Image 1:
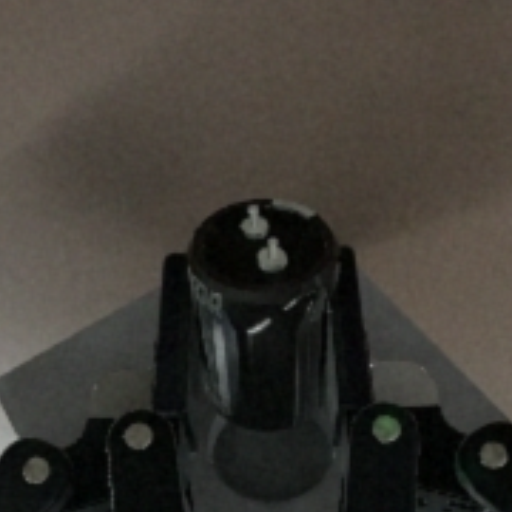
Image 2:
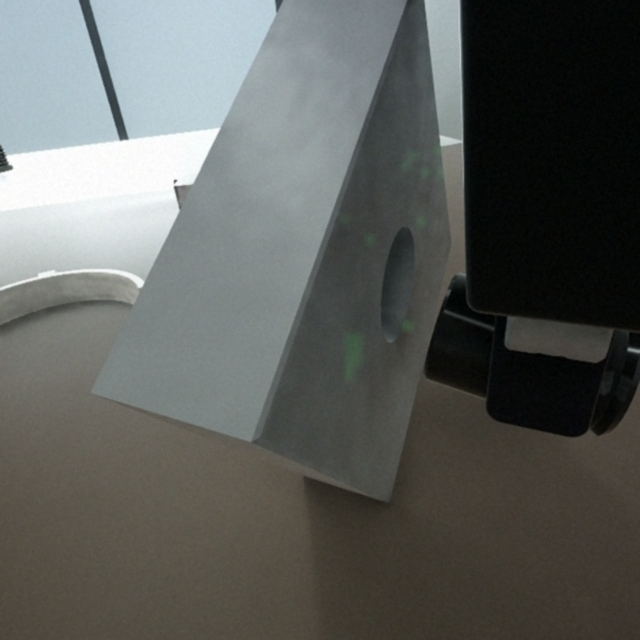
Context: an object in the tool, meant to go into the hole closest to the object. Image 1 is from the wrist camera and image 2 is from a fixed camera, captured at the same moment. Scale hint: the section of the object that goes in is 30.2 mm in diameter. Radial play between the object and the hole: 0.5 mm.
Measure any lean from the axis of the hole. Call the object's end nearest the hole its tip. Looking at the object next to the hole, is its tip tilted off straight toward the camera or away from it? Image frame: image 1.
Its tip is tilted off toward the camera.
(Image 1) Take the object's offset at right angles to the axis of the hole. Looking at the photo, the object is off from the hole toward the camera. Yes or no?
No
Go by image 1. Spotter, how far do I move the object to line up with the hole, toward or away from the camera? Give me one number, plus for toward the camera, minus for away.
+11 mm
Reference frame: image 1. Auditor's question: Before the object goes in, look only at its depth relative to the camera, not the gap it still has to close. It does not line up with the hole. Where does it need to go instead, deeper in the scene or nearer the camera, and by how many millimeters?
Nearer the camera, 11 mm
